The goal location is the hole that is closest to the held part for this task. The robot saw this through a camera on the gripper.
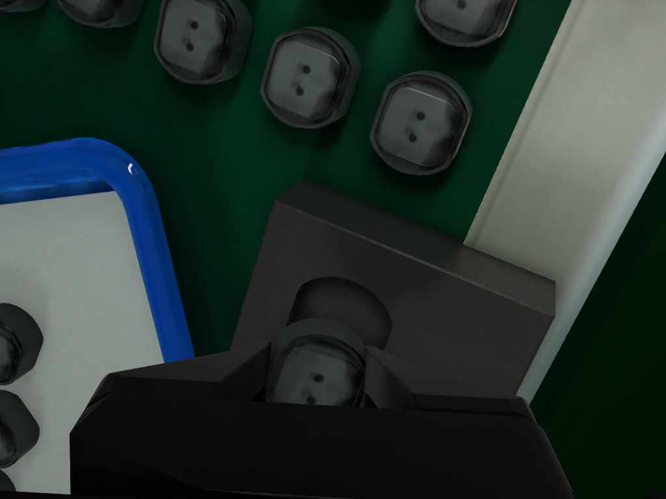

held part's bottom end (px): (316, 366)
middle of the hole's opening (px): (336, 330)
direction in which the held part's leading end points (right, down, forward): [0.01, -0.26, 0.97]
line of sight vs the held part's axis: 24.2 degrees
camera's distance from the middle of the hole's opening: 21.2 cm
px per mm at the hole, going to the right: 3.4
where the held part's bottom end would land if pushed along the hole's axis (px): (335, 336)

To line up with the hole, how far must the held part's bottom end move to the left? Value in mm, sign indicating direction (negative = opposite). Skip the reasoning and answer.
-0.2

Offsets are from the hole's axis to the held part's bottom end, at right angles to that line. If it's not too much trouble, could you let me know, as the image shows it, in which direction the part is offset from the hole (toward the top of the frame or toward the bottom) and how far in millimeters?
Toward the bottom of the frame, 2.0 mm

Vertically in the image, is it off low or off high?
Low

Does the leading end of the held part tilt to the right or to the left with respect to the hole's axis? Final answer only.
left

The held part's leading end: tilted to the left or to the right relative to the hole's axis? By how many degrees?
15.5 degrees left

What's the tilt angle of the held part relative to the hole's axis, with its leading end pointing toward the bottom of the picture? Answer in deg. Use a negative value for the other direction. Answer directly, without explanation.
3.8

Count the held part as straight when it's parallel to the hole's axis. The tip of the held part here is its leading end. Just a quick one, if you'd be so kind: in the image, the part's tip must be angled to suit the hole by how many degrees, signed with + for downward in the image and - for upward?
-3.8°
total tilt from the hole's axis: 15.9 degrees
